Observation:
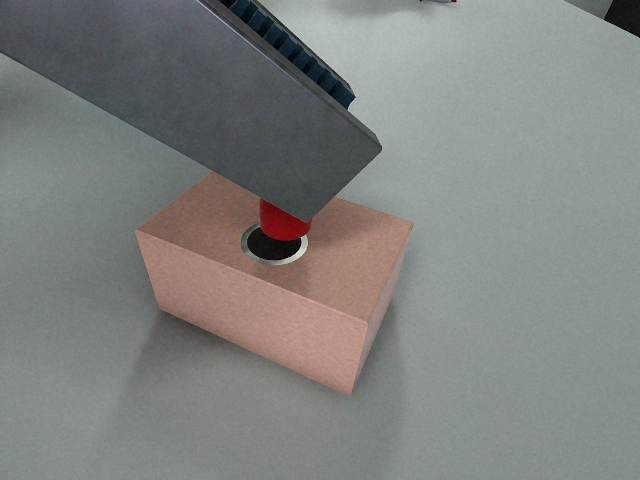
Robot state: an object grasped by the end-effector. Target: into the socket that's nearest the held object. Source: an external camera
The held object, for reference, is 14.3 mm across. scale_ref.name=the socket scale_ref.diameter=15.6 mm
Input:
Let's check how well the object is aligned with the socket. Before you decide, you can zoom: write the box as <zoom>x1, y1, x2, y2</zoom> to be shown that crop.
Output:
<zoom>210, 170, 360, 320</zoom>
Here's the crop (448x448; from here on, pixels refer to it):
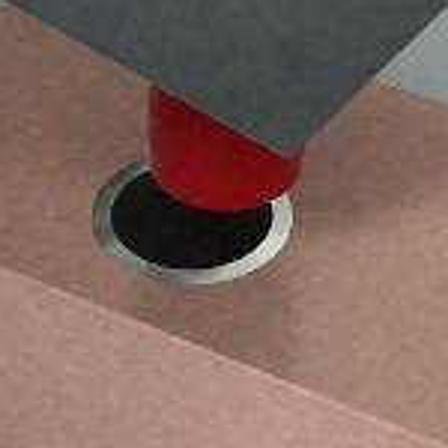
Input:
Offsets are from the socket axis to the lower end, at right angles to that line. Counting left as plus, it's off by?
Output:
-3.2 mm
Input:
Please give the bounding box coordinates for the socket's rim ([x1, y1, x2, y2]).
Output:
[110, 161, 273, 269]
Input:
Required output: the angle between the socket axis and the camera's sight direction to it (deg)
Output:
48
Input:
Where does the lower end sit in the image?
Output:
(227, 159)
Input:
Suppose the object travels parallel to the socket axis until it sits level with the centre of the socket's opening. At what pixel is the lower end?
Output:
(226, 224)
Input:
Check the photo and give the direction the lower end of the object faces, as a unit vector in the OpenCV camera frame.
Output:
[-0.05, 0.73, 0.68]
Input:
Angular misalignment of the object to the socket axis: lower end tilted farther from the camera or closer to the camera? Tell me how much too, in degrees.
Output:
1° farther
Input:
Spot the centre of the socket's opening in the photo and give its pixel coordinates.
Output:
(192, 212)
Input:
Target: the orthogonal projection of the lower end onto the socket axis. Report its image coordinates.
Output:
(192, 148)
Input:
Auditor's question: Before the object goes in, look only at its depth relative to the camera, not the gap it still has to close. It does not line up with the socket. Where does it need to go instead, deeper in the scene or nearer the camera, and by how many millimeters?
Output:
Deeper in the scene, 1.6 mm
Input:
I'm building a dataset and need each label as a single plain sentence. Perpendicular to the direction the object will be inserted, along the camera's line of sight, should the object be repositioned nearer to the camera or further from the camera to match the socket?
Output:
It should be repositioned further from the camera.
